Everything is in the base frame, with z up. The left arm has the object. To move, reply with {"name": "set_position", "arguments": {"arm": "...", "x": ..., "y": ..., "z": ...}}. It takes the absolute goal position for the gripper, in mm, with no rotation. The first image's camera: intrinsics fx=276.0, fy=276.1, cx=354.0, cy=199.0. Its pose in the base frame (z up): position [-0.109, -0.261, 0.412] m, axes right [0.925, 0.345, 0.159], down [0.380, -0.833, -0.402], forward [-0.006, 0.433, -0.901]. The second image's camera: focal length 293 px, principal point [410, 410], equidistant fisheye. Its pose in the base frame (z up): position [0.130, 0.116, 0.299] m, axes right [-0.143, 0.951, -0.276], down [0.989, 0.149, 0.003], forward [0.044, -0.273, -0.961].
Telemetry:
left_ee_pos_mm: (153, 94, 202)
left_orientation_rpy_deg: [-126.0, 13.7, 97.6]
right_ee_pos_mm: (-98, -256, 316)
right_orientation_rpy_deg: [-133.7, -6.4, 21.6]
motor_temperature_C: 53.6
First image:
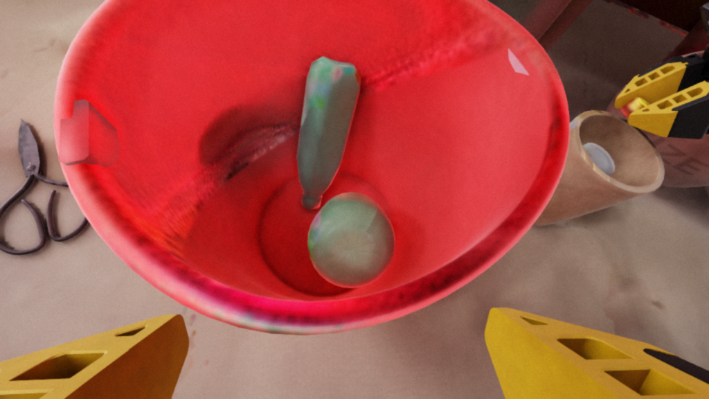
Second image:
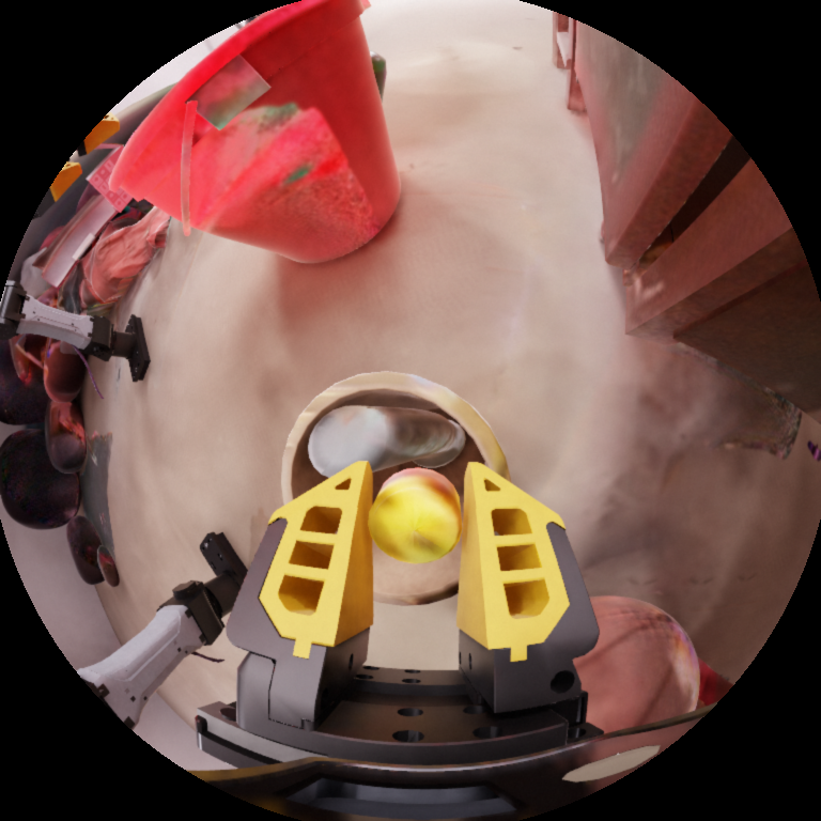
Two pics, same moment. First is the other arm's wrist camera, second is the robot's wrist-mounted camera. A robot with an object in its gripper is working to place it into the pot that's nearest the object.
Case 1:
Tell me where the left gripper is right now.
(153, 94, 202)

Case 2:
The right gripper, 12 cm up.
{"name": "set_position", "arguments": {"arm": "right", "x": -98, "y": -256, "z": 436}}

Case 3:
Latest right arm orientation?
[-133.7, -6.4, 21.6]
